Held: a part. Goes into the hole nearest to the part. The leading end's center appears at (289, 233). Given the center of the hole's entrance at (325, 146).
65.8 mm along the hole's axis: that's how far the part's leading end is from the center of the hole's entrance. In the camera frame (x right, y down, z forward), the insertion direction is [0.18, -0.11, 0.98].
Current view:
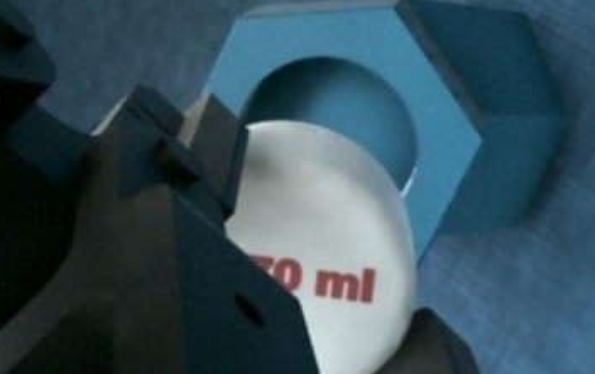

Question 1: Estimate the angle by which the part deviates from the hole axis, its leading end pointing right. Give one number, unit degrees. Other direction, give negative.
-5
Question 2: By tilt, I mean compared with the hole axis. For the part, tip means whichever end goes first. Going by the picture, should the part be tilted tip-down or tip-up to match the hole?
tip-down
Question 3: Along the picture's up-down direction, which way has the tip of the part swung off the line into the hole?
Upward
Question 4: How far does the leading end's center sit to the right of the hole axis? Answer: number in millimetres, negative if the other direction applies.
+2.9
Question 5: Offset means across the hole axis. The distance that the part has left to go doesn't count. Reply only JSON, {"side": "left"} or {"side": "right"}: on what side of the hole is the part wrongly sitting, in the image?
{"side": "right"}
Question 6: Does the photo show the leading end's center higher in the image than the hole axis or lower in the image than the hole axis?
Higher
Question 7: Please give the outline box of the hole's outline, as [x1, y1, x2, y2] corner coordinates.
[235, 56, 416, 236]
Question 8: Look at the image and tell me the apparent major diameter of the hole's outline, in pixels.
185
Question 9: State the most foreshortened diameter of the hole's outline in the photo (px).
176
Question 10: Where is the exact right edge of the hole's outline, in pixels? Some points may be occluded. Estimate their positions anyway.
(418, 150)
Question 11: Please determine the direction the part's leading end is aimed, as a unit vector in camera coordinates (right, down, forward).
[0.09, -0.23, 0.97]
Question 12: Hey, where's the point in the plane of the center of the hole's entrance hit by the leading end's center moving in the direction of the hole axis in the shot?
(340, 139)
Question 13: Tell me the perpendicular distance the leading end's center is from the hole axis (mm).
3.3
